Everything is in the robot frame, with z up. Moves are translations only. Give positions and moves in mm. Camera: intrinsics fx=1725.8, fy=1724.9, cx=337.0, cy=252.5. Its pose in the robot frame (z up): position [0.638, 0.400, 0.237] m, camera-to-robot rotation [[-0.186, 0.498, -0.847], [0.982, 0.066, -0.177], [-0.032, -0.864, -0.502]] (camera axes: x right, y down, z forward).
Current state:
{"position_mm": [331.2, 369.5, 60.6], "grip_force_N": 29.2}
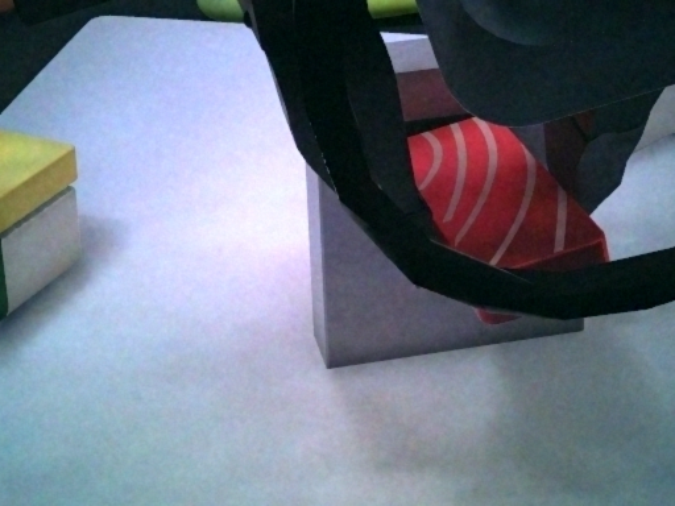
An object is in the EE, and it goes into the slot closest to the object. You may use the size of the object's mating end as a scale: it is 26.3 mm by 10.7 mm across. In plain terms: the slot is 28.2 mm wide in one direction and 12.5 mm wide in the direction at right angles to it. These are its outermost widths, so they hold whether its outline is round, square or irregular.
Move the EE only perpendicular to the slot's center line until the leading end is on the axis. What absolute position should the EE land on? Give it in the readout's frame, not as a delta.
[331.2, 369.4, 61.1]
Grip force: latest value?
29.2 N
